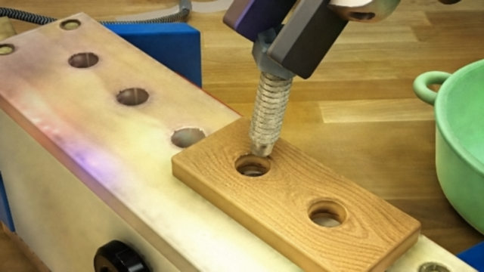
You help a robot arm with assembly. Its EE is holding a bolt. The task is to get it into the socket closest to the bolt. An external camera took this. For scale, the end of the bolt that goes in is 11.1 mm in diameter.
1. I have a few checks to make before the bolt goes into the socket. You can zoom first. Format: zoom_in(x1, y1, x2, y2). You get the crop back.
zoom_in(180, 50, 350, 220)
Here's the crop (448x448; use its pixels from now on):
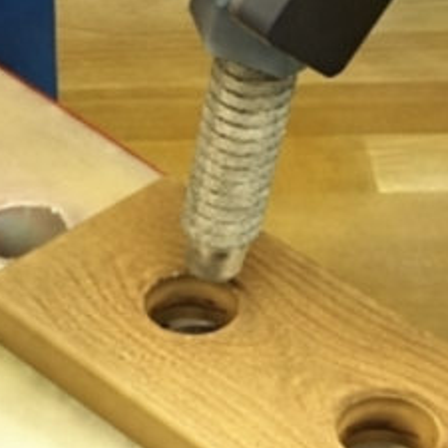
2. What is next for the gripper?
Tilt the bolt's top 8° left and 4° away from the camera, pivoting on its bottom. Shift the bolt 2.7 mm left and 4.6 mm towards the camera. Then guide it straight in.
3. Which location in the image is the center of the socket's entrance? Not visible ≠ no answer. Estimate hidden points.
(192, 302)
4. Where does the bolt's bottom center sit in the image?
(211, 264)
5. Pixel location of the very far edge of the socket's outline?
(193, 272)
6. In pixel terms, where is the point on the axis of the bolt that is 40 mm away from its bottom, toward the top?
(260, 40)
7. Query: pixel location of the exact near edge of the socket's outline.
(190, 333)
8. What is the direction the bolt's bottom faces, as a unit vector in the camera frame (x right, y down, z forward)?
[-0.14, 0.74, 0.66]
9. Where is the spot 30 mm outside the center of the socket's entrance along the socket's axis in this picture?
(196, 129)
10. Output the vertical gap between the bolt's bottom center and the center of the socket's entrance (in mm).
3.3 mm
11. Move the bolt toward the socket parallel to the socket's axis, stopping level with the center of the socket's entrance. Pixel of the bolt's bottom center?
(211, 282)
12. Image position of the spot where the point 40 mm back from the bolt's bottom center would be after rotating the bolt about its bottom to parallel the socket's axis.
(219, 26)
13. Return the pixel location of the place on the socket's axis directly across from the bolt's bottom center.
(192, 284)
